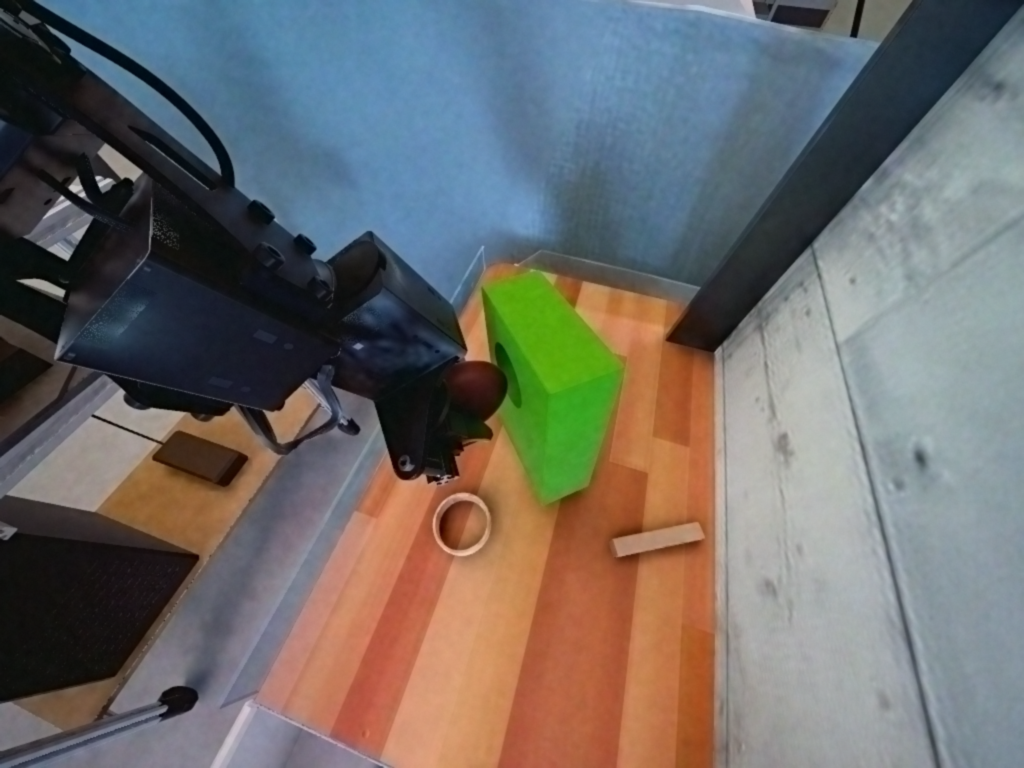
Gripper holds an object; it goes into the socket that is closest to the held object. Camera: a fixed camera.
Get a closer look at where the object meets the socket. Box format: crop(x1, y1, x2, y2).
crop(410, 290, 560, 440)
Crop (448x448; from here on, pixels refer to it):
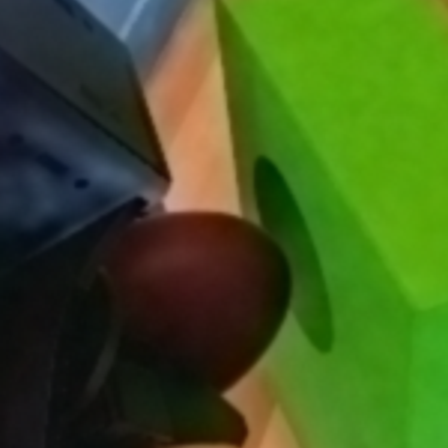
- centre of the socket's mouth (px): (291, 255)
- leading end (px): (284, 252)
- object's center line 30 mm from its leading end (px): (145, 325)
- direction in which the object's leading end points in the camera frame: [0.89, -0.46, -0.07]
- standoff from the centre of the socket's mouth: 3.1 mm
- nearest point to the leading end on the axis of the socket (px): (277, 260)
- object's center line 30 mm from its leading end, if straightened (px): (132, 304)
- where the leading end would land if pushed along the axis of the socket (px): (299, 247)
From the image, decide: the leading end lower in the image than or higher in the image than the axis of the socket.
higher
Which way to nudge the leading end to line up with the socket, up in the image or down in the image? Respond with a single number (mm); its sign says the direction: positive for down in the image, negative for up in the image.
1.1
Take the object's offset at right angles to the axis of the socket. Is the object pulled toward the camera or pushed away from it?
pulled
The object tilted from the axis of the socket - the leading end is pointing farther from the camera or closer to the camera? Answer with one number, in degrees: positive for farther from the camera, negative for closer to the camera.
-16
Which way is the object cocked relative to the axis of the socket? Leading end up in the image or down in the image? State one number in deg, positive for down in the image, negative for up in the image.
-9
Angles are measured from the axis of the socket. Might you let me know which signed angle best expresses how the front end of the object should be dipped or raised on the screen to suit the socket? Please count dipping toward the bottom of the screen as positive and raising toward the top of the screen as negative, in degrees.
+9°
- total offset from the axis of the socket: 9.3 mm
